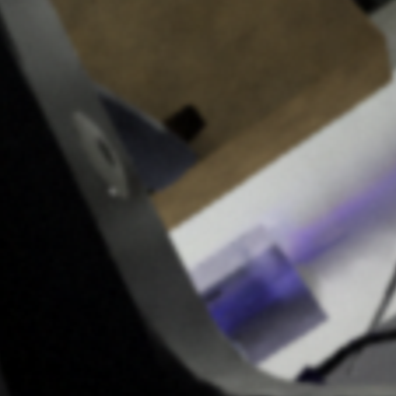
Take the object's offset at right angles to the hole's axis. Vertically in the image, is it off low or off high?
Low

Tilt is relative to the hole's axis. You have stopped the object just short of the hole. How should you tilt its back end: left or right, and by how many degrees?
Right, 4.3°

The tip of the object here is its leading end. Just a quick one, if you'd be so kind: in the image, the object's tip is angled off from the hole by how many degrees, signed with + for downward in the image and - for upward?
-4.2°

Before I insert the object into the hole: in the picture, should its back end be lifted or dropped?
Lifted
